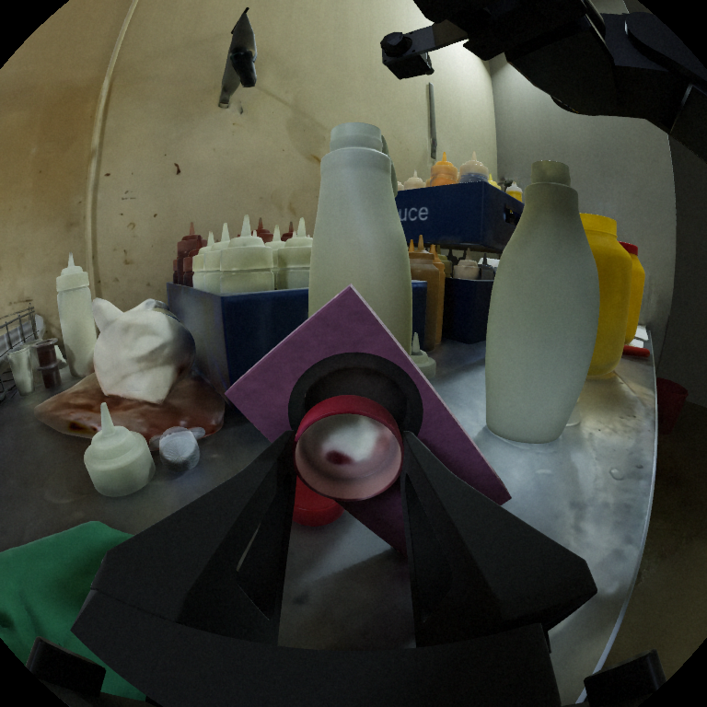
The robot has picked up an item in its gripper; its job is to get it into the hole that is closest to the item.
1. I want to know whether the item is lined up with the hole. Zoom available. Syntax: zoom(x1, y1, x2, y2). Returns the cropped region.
zoom(270, 340, 490, 560)
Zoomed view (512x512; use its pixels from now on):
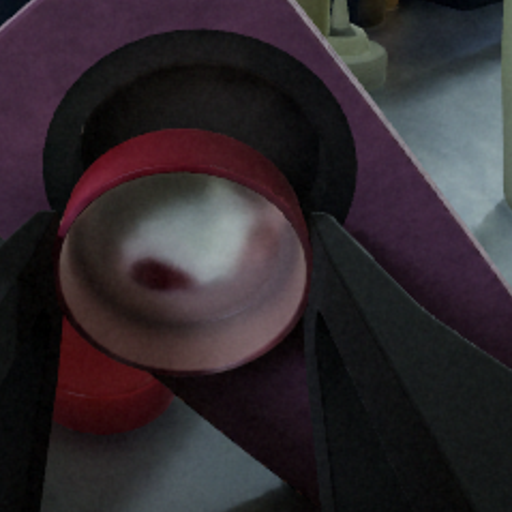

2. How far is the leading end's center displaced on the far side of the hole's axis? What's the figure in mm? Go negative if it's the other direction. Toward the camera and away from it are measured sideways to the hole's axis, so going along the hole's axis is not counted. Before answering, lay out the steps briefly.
Leading end at [183, 230], hole at [199, 181]
Gap along the axis ≈ 0.2 mm
Pushed straight in, it lands at [183, 229]
Its miss has a component of 48.9 px to the far side
Scale that way ≈ 5.39 px/mm
Offset = 48.9 / 5.39 = 9.1 mm
So: 9.1
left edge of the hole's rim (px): [72, 173]
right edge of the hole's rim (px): [326, 186]
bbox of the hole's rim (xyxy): [72, 60, 326, 283]
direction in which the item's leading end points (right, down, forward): [0.00, -0.28, 0.96]
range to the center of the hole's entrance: 11.4 cm
